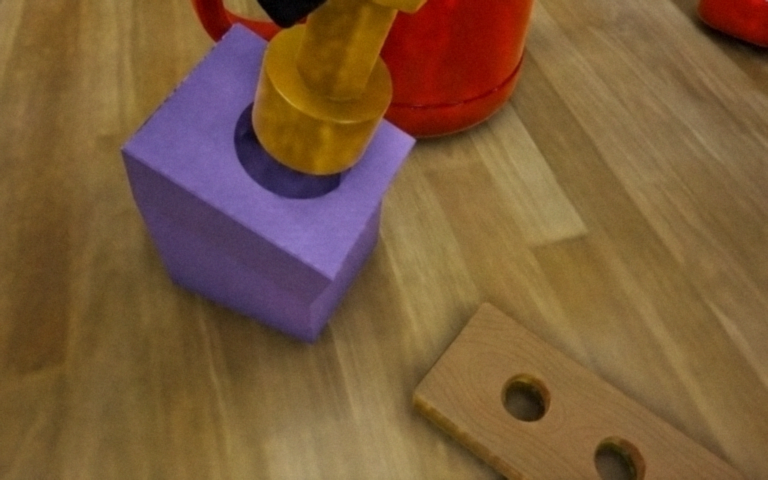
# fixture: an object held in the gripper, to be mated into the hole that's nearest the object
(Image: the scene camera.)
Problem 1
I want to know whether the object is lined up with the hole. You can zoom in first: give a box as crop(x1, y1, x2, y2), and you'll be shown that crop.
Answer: crop(120, 0, 430, 310)
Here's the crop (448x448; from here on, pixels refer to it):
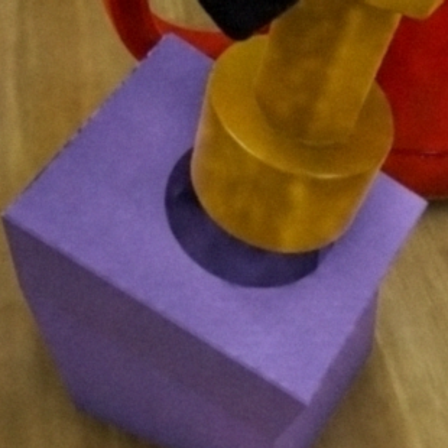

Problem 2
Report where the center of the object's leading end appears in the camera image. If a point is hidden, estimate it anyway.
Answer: (276, 183)

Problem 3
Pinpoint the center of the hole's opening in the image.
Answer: (254, 207)

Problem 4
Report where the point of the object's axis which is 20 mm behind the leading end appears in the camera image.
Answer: (305, 100)

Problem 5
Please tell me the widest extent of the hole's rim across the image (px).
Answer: 177 px

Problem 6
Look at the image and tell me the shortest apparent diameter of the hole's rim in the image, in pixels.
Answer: 150 px

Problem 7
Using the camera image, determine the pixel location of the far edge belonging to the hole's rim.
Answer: (279, 139)

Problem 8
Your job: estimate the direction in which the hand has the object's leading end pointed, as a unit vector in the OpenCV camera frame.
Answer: [-0.33, 0.45, 0.83]

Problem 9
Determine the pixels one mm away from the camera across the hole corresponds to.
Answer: 5.0

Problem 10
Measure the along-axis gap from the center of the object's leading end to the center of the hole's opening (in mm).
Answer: 6.4 mm

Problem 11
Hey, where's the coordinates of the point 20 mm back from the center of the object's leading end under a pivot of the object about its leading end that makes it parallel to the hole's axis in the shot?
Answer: (301, 117)

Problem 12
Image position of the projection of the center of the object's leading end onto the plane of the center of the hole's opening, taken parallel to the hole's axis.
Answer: (269, 201)

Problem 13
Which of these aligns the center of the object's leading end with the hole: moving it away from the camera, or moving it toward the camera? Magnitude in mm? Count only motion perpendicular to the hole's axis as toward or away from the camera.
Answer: Toward, 2.3 mm

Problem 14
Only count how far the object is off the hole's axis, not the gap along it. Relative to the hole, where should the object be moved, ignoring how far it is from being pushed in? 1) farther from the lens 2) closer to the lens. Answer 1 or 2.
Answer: 2

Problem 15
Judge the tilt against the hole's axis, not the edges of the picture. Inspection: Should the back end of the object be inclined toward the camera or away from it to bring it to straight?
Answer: The back end should be inclined 9° toward the camera.

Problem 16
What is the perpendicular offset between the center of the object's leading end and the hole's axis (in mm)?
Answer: 3.1 mm
